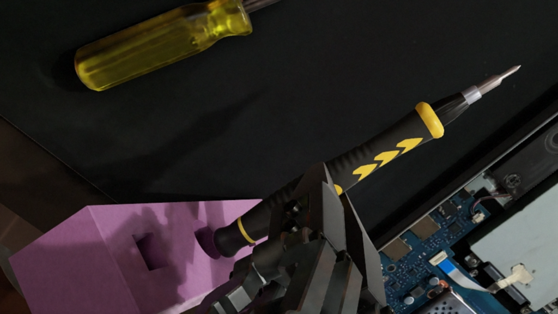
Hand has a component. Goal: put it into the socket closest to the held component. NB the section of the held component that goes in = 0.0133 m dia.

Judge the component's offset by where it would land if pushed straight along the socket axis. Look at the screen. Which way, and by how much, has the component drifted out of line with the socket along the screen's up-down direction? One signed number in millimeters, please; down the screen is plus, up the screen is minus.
+4.9 mm

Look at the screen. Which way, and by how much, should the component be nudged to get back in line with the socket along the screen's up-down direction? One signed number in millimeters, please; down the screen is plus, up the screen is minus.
-4.9 mm

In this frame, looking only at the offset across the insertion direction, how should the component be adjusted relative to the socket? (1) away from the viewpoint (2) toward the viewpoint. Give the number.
2

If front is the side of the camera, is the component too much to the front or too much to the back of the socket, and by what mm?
Too much to the back, 4.4 mm.

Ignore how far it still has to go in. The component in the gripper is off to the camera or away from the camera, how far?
Away from the camera, 4.4 mm.
